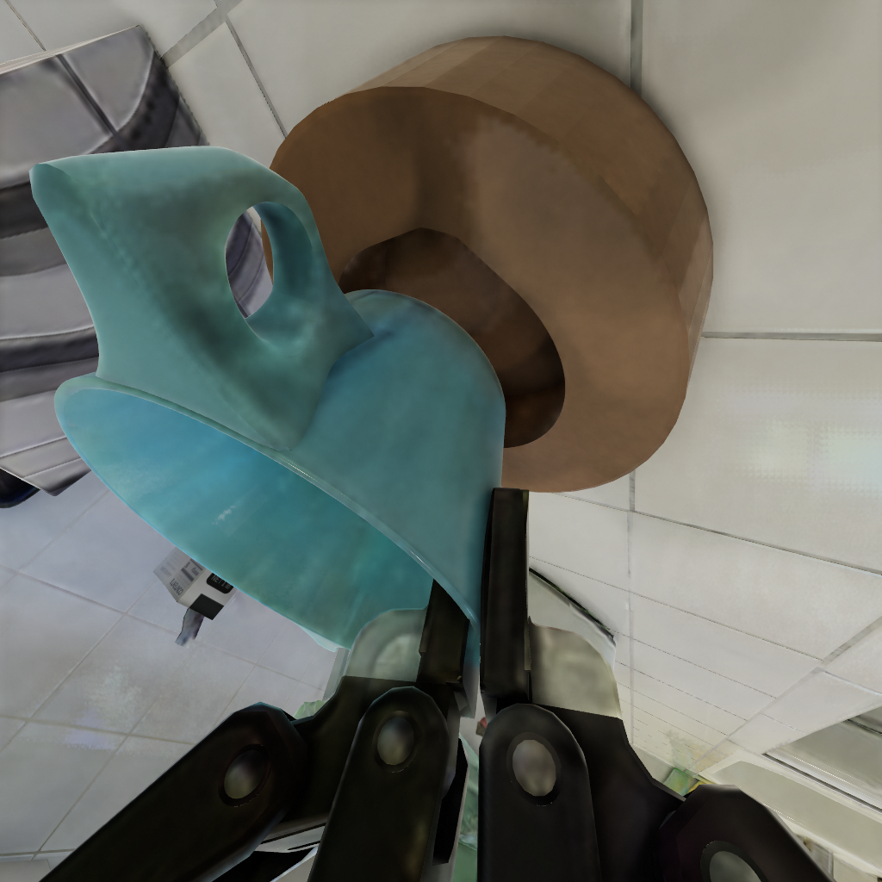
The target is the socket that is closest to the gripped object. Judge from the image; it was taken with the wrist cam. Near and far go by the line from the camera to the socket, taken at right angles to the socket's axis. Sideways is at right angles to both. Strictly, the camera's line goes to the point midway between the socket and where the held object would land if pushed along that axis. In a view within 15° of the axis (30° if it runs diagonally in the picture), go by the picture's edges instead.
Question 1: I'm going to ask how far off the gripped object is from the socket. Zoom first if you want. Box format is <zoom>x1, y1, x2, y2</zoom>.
<zoom>110, 40, 630, 560</zoom>
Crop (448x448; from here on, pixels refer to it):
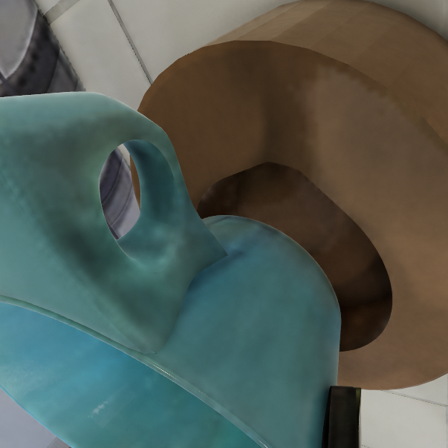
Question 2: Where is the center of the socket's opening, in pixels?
[284, 281]
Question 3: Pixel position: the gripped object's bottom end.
[255, 301]
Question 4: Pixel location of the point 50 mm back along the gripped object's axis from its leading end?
[175, 404]
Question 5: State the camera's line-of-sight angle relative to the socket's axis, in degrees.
53°
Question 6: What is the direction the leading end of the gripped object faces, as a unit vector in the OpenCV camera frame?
[0.39, -0.67, 0.63]
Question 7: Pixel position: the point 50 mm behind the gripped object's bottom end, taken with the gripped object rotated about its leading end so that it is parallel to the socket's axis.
[170, 412]
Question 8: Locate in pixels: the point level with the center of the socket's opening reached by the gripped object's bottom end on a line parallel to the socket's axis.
[271, 280]
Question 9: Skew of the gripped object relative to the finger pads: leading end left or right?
right
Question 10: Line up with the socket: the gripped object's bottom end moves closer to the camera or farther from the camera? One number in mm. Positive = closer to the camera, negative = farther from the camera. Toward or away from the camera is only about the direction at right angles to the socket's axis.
5
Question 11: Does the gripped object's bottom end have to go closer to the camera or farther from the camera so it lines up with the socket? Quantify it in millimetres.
closer, 5 mm
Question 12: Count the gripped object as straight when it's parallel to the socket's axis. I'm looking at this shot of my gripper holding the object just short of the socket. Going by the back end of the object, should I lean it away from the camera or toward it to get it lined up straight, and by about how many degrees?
Away from the camera, 11°
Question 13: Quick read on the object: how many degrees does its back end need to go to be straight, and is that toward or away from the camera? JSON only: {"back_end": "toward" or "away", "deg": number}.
{"back_end": "away", "deg": 11}
